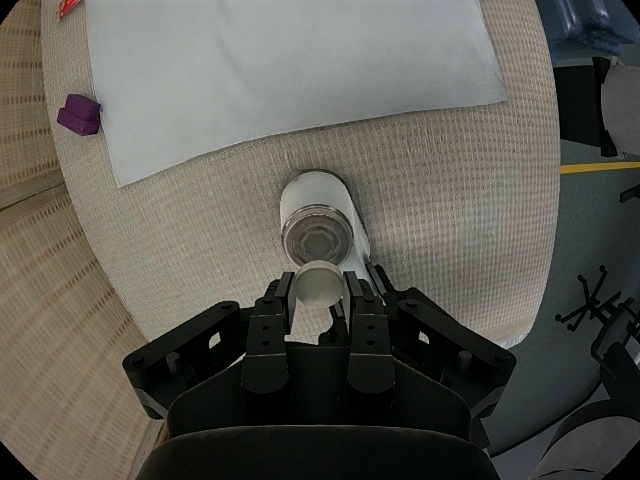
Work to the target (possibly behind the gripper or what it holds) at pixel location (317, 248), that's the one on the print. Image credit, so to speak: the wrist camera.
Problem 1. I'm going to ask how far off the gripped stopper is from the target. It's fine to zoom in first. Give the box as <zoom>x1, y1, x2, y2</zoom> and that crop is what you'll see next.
<zoom>270, 200, 390, 320</zoom>
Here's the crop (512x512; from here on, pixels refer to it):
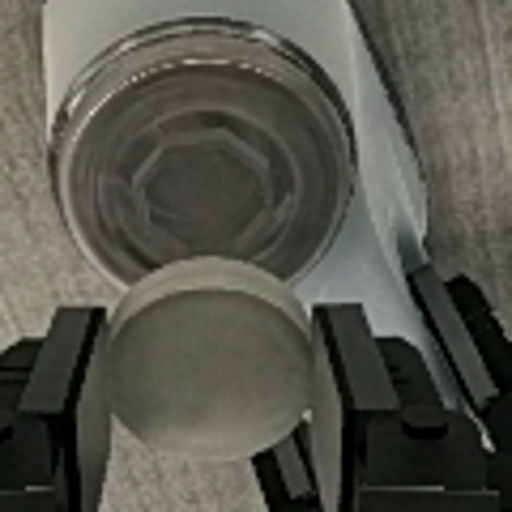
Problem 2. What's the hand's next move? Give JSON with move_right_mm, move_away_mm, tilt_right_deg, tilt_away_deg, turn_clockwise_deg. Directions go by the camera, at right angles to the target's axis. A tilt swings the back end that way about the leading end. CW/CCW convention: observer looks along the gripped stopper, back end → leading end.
{"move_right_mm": 0.0, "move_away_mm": -6.9, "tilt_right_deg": 1, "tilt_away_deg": 0, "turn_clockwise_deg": 0}
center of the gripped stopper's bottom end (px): [209, 348]
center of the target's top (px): [204, 206]
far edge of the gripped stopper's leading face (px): [212, 431]
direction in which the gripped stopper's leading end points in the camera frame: [-0.01, -0.40, 0.92]
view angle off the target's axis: 26°
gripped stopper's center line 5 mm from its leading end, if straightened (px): [210, 367]
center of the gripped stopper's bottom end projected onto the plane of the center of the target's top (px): [205, 242]
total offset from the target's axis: 6.9 mm
